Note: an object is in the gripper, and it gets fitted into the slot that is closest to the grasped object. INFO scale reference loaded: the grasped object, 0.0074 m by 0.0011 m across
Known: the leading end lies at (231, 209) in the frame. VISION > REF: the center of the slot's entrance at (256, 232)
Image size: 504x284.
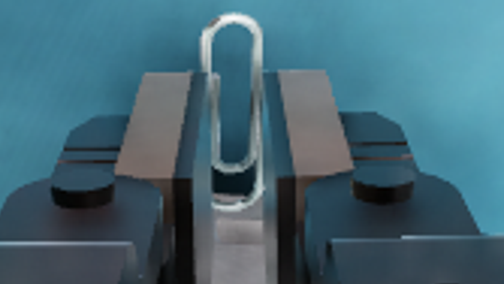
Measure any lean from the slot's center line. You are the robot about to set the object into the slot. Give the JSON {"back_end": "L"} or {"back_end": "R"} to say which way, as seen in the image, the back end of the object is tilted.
{"back_end": "L"}
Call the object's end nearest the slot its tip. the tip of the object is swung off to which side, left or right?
right
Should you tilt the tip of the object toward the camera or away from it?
away
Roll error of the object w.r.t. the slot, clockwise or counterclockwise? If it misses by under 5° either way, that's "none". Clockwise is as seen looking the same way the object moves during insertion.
none
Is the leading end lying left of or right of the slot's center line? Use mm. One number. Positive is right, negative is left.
-4
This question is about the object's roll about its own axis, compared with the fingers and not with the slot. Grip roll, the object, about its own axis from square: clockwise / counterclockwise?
Counterclockwise
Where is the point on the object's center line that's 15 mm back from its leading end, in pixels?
(234, 111)
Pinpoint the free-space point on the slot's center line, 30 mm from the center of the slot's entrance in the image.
(326, 58)
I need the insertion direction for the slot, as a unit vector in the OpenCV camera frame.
[-0.24, 0.59, 0.77]
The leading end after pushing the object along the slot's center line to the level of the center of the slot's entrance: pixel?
(225, 225)
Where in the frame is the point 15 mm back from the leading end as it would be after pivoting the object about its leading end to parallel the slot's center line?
(262, 126)
